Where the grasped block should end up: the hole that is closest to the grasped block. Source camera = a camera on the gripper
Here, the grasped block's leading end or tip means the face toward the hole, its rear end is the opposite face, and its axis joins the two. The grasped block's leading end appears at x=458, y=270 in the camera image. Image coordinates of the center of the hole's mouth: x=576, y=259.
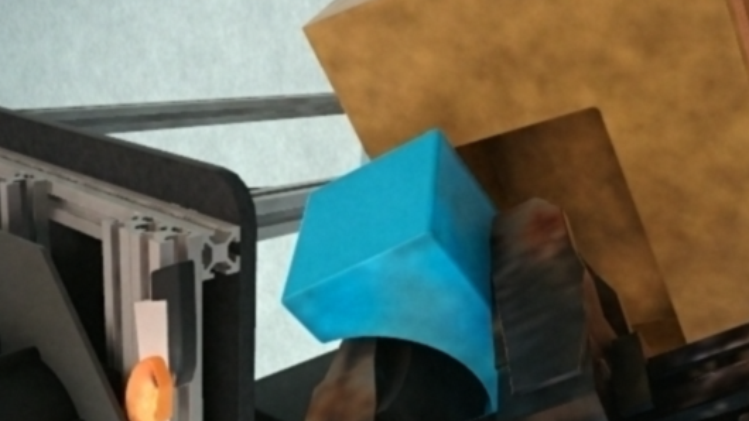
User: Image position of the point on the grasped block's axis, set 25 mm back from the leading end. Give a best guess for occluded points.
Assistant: x=454, y=364
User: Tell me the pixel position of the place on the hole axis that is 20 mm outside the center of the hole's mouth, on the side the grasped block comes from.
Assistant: x=561, y=318
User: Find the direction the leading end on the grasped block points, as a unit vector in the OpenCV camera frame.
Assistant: [0.05, -0.63, 0.77]
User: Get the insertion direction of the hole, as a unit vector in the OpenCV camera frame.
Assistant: [0.28, -0.53, 0.80]
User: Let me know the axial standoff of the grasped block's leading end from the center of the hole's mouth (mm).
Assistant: 14.4 mm
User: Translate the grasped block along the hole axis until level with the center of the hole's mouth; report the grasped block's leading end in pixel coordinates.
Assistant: x=474, y=232
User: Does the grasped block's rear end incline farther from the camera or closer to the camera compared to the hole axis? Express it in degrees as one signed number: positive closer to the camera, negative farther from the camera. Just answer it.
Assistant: -3
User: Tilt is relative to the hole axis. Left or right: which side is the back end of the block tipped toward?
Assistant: Right
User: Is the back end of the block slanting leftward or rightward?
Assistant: It slants rightward.
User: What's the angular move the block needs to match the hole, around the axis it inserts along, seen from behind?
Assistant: 6 degrees clockwise
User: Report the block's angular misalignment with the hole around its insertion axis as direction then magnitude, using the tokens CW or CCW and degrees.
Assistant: CCW 6
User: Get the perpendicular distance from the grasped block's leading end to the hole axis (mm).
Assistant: 22.1 mm
